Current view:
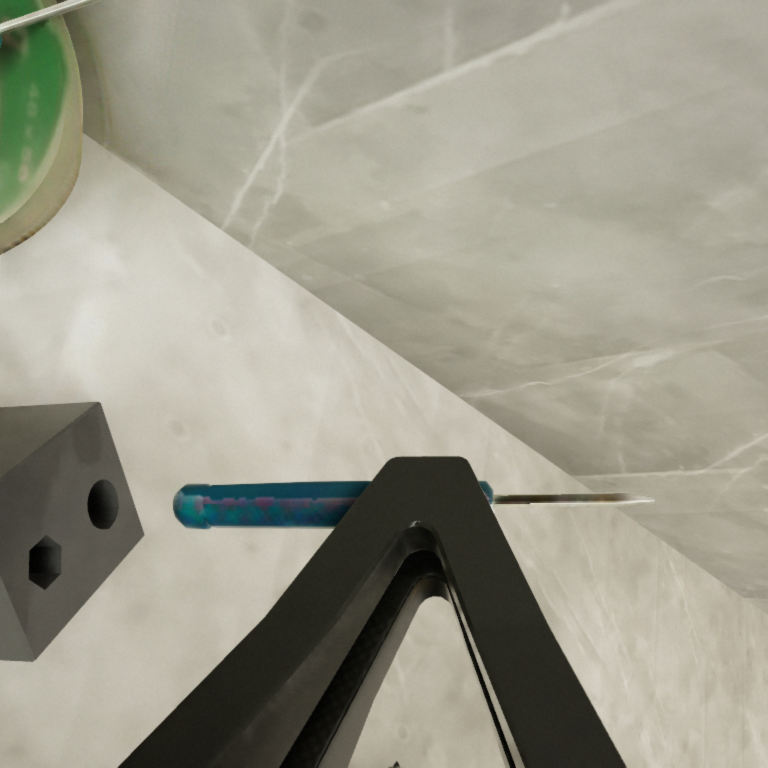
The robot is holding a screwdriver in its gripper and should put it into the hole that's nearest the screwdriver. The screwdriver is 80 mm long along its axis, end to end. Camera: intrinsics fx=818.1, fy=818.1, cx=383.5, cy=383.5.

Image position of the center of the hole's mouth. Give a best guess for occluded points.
(103, 504)
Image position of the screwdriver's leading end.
(177, 506)
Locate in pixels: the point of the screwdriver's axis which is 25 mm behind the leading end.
(314, 504)
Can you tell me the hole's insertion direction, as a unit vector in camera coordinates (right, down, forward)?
[-0.96, 0.06, 0.29]
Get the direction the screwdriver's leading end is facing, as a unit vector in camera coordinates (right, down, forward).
[-0.98, 0.04, 0.20]
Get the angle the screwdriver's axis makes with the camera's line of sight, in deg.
64
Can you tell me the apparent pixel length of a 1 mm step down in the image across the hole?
5.6
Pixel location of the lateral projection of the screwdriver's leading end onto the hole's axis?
(178, 503)
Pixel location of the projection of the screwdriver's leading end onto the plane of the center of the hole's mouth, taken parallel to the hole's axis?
(102, 507)
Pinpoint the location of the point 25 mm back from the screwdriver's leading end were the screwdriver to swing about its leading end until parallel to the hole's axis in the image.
(309, 503)
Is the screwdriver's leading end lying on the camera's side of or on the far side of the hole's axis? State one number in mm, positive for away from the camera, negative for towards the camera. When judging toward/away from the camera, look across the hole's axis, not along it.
-0.1
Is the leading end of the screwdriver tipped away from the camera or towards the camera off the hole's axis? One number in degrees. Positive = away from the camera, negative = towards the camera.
-5
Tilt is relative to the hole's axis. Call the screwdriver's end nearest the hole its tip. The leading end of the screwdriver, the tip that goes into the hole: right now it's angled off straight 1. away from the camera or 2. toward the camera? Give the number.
2
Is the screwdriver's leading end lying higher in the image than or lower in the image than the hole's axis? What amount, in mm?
0.4 mm lower
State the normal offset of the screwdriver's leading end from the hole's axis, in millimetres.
0.4
